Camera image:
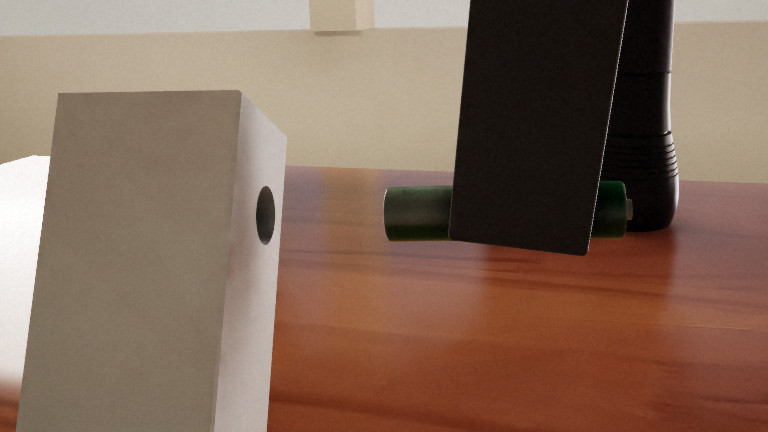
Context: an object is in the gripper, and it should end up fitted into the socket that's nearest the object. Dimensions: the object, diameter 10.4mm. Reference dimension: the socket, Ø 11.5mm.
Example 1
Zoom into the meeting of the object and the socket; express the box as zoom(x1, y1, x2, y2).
zoom(230, 80, 530, 380)
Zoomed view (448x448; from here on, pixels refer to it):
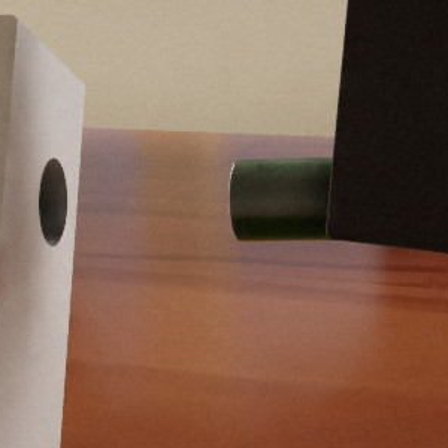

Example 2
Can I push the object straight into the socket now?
Yes. It's lined up and straight, so slide it straight in.

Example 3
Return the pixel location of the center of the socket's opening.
[53, 202]

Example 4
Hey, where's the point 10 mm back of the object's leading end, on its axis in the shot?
[313, 199]

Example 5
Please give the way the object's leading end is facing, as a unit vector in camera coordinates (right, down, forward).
[-0.98, 0.02, 0.18]

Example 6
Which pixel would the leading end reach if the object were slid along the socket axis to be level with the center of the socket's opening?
[53, 198]

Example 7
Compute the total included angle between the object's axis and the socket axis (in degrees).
1.8 degrees
